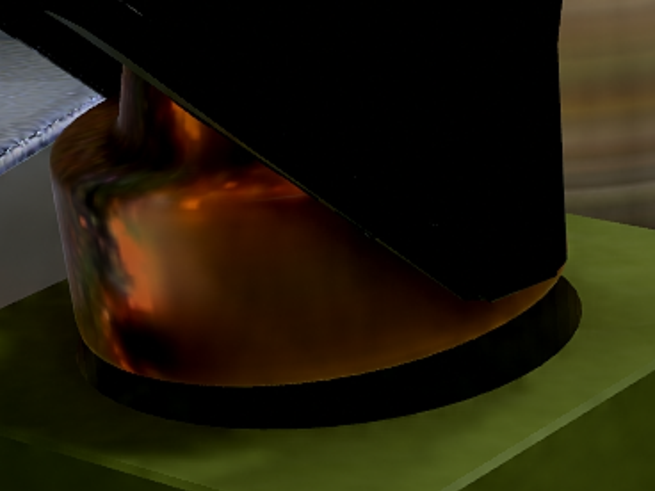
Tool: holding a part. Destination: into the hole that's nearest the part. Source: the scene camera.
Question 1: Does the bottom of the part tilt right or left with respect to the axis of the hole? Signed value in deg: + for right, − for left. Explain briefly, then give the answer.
Bottom at (323, 284)
10 mm back along its center line: (309, 203)
If it were straight, that would be at (314, 202)
The difference has a component of 5.3 px left
At about 8.77 px/mm, that's 5.3 / 8.77 = 0.6 mm
Its back end leans asin(0.6 / 10) = 3° that way, so its bottom points right
Answer: 3
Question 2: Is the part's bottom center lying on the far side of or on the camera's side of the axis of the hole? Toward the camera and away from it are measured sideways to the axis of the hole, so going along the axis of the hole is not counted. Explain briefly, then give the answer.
Bottom at (323, 284), hole at (329, 324)
Gap along the axis ≈ 4.5 mm
Pushed straight in, it lands at (326, 320)
Its miss has a component of 3.8 px away from the camera
Scale that way ≈ 3.18 px/mm
Offset = 3.8 / 3.18 = 1.2 mm
Answer: far side
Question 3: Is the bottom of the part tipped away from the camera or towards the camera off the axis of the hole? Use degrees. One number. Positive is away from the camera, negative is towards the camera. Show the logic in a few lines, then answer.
Bottom at (323, 284)
10 mm back along its center line: (309, 203)
If it were straight, that would be at (314, 202)
The difference has a component of 0.3 px towards the camera
At about 2.88 px/mm, that's 0.3 / 2.88 = 0.1 mm
Its back end leans asin(0.1 / 10) = 1° that way, so its bottom points away from the camera
Answer: 1
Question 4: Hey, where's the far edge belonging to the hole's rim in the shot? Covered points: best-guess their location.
(320, 238)
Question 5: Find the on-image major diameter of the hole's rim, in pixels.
508 px
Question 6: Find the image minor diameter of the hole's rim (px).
187 px
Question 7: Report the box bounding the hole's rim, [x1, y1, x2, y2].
[76, 235, 582, 429]
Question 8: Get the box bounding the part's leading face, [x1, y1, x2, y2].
[77, 193, 569, 390]
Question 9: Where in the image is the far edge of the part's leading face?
(314, 201)
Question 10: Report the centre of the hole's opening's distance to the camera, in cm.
32.3 cm
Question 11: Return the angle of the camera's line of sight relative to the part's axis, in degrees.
69°
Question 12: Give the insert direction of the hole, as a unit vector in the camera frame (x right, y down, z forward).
[0.08, 0.93, 0.36]
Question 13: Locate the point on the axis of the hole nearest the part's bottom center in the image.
(325, 287)
